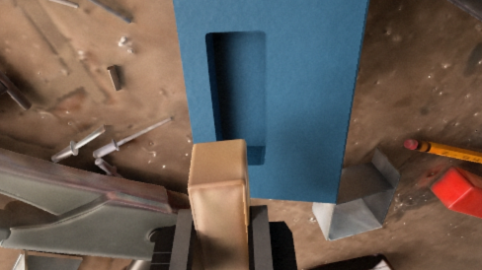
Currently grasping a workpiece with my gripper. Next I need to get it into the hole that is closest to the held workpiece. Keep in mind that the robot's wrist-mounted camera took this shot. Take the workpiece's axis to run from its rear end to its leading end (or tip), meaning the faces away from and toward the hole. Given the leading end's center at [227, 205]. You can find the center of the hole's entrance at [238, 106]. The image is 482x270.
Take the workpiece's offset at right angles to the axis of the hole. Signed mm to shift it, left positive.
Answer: 3 mm
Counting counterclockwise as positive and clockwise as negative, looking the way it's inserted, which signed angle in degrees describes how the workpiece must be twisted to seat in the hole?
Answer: -2°
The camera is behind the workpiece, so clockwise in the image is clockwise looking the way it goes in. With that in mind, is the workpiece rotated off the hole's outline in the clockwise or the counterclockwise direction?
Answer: It's rotated off in the counterclockwise direction.
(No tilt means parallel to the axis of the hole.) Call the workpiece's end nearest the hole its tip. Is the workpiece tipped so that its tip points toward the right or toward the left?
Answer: Its tip points toward the left.
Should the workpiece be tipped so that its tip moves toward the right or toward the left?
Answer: Its tip should move toward the right.
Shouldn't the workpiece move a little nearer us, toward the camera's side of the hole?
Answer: Yes
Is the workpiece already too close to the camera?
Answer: No
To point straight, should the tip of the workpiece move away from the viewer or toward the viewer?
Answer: toward
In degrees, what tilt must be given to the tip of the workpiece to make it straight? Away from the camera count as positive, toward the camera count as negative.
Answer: -5°
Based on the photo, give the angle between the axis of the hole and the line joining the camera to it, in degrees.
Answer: 37
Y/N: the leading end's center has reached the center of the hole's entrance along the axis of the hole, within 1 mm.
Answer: no
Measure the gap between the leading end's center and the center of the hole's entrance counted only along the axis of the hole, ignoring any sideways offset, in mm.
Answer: 34
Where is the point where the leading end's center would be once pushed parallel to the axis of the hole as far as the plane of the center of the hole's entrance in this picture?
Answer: [239, 144]
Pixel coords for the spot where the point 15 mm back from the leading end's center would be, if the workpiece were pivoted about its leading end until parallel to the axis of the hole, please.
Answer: [220, 239]
